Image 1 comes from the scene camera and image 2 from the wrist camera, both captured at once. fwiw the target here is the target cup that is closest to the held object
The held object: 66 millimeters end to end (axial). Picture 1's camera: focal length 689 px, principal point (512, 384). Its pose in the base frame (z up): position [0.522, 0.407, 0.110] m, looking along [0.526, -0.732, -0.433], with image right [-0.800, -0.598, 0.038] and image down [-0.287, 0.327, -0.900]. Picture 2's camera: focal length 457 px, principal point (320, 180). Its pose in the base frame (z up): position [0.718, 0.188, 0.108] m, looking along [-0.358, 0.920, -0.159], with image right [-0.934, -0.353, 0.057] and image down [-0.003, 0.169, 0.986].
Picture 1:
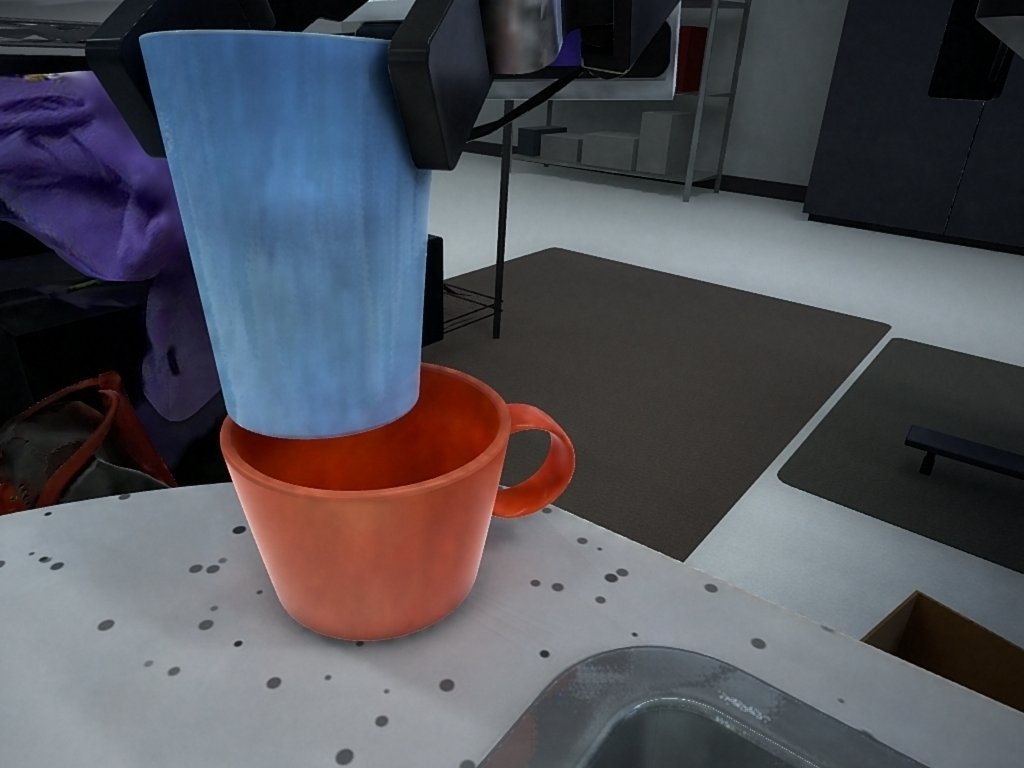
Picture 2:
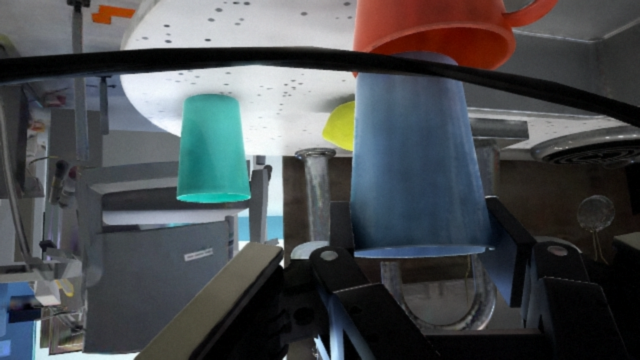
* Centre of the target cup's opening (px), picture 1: (370, 415)
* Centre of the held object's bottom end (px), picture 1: (326, 401)
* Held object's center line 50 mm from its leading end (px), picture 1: (305, 144)
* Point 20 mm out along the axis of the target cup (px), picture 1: (365, 324)
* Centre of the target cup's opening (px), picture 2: (430, 63)
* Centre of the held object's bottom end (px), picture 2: (406, 75)
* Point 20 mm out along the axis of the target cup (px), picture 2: (435, 115)
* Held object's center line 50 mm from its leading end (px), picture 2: (415, 207)
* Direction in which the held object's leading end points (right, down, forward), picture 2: [-0.02, -0.97, 0.23]
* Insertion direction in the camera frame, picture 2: [-0.06, -0.99, 0.16]
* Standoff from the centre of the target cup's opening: 3 mm
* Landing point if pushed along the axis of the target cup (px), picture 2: (406, 67)
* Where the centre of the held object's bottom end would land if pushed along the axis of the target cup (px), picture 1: (327, 413)

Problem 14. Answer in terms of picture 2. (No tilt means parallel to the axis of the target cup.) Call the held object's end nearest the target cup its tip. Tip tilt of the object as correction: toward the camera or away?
As correction, the tip should be tilted 4° toward the camera.

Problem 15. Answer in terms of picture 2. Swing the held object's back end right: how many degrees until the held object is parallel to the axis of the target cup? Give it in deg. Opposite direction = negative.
1

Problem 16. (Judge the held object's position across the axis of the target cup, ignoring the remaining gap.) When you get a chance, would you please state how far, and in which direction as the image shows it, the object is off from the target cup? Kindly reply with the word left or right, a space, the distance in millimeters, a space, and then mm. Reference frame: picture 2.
left 9 mm
